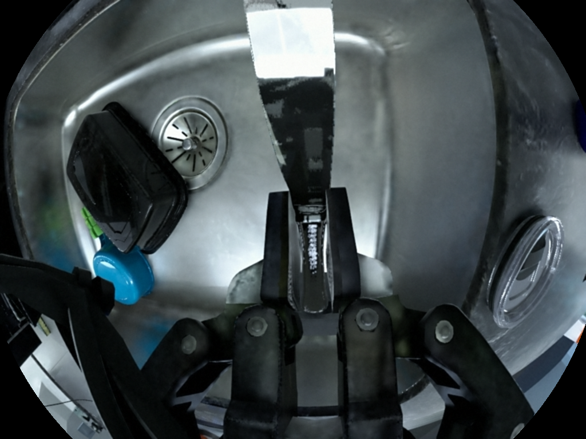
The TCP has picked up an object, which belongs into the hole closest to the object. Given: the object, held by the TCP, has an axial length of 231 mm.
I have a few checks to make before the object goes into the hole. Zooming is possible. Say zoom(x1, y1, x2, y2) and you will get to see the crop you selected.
zoom(270, 250, 370, 350)
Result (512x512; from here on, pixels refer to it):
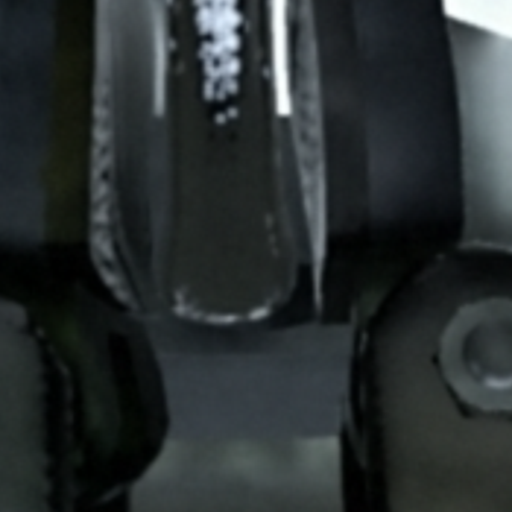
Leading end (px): (225, 301)
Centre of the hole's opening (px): (260, 294)
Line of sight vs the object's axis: 18°
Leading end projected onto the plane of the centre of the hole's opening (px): (224, 316)
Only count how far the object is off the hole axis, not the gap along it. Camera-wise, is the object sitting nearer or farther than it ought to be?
nearer
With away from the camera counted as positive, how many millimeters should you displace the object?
4 mm
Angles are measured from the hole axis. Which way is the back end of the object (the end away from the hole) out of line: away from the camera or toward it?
Toward it
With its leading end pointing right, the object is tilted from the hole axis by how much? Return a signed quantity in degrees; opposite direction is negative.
1
